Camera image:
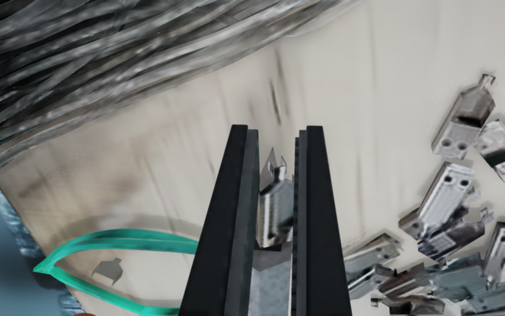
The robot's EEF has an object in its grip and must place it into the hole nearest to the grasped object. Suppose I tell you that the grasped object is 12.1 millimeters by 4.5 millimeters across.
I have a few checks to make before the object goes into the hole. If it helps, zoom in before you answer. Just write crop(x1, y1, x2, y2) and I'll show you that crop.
crop(220, 130, 360, 270)
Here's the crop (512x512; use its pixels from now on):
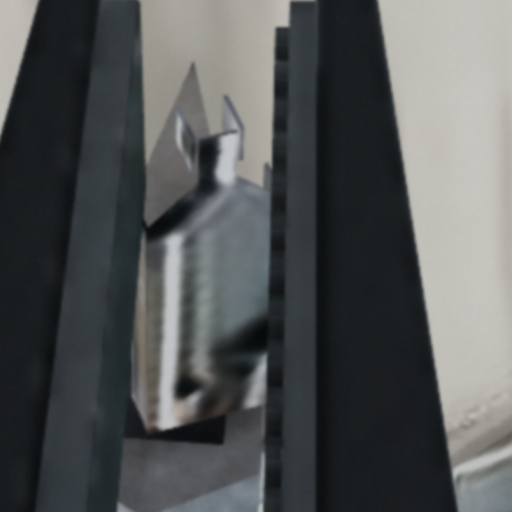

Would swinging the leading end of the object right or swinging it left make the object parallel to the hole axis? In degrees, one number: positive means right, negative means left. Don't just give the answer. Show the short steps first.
Leading end at [203, 399]
30 mm back along its center line: [208, 162]
If it were straight, that would be at [210, 163]
The difference has a component of 1.7 px left
At about 12.48 px/mm, that's 1.7 / 12.48 = 0.1 mm
Its back end leans asin(0.1 / 30) = 0° that way
So: 0

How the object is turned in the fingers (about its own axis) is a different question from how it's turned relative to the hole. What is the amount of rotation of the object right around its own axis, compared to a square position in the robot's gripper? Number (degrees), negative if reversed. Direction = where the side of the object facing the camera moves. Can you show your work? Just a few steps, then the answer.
Across its leading end, its midline runs from [139, 415] to [267, 383]
Square in the fingers, that would run from [136, 396] to [271, 402]
So it's rolled about 21° right
So: 21

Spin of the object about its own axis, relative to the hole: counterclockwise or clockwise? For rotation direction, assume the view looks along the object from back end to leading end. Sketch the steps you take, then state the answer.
Across its leading end, its midline runs from [139, 415] to [267, 383]
Matched to the hole, that would run from [137, 394] to [271, 403]
So it's rolled about 23° counterclockwise
So: Counterclockwise

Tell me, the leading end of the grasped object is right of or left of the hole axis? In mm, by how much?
Right, 4.3 mm

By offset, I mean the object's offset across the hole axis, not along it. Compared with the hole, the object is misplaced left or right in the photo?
Right

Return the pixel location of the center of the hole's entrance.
[155, 417]

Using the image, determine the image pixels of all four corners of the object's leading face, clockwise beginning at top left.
[132, 396], [258, 364], [275, 401], [147, 434]

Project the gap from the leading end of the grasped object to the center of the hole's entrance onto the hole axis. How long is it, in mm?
2.8 mm

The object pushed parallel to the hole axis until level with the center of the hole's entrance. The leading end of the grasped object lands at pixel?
[203, 418]
